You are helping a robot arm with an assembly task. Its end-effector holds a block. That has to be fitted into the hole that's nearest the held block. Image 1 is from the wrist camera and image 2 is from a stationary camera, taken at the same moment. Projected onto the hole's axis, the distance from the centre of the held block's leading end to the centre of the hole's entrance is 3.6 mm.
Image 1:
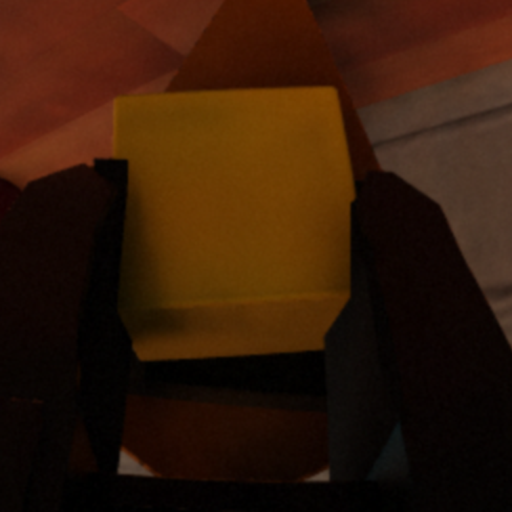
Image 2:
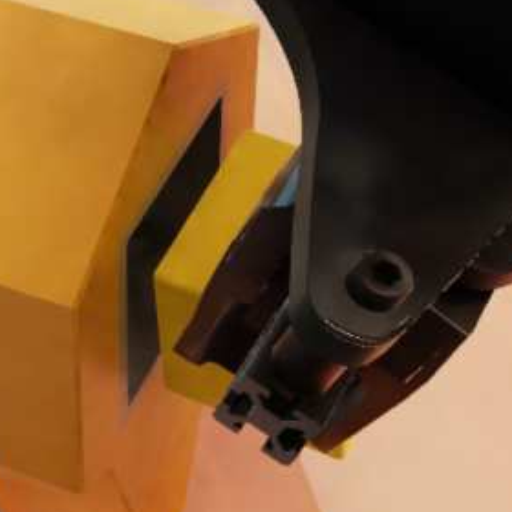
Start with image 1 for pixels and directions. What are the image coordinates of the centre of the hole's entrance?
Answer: (239, 287)
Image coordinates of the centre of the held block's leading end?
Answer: (228, 268)
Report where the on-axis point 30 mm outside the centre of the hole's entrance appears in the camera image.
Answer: (233, 214)
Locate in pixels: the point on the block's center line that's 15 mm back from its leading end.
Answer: (231, 232)
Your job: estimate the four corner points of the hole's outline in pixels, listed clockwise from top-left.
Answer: (152, 188), (346, 202), (338, 397), (123, 377)
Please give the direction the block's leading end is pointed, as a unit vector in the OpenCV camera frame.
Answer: [-0.02, 0.41, 0.91]
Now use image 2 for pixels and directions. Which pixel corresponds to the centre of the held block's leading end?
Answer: (202, 259)
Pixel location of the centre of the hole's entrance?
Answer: (175, 251)
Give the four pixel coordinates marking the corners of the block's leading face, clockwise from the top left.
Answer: (244, 125), (247, 245), (161, 389), (150, 275)
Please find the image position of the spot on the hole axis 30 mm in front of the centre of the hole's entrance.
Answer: (372, 311)
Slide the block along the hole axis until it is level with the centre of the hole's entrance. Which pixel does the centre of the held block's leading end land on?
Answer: (180, 252)
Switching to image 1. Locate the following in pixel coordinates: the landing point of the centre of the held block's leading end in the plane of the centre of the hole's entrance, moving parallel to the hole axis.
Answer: (229, 275)
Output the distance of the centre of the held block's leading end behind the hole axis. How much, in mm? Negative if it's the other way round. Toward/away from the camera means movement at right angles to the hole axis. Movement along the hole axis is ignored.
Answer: 2
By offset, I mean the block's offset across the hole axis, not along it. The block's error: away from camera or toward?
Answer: Away from the camera.
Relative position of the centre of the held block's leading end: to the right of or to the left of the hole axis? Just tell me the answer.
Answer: Left
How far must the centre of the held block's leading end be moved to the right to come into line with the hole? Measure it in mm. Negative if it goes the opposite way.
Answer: 2
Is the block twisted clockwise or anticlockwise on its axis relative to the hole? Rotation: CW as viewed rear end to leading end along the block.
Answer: Anticlockwise
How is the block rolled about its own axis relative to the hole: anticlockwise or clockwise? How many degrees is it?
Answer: 10° anticlockwise
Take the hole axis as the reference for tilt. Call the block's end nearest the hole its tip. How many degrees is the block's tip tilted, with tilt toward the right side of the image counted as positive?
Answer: -4°
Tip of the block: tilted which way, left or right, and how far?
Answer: 4° to the left
